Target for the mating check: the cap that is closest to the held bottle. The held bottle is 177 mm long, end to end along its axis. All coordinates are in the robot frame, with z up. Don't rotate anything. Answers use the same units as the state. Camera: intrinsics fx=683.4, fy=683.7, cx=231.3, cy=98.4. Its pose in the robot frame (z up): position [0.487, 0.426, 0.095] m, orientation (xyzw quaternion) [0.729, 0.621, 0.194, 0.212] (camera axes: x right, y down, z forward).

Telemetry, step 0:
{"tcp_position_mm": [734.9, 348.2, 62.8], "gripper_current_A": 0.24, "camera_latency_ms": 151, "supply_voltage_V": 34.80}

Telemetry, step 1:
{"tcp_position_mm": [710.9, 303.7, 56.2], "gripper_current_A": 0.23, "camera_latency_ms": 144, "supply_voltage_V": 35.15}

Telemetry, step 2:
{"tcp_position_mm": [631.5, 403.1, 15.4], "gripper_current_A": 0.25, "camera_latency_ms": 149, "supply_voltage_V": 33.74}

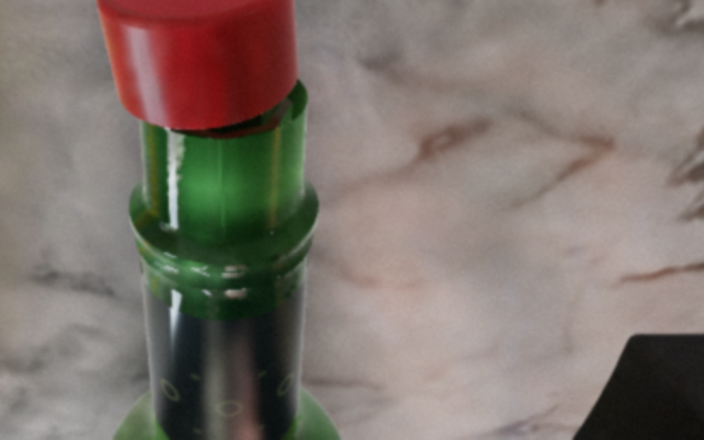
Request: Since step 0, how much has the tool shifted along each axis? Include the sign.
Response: [-103.4, 54.9, -47.4]
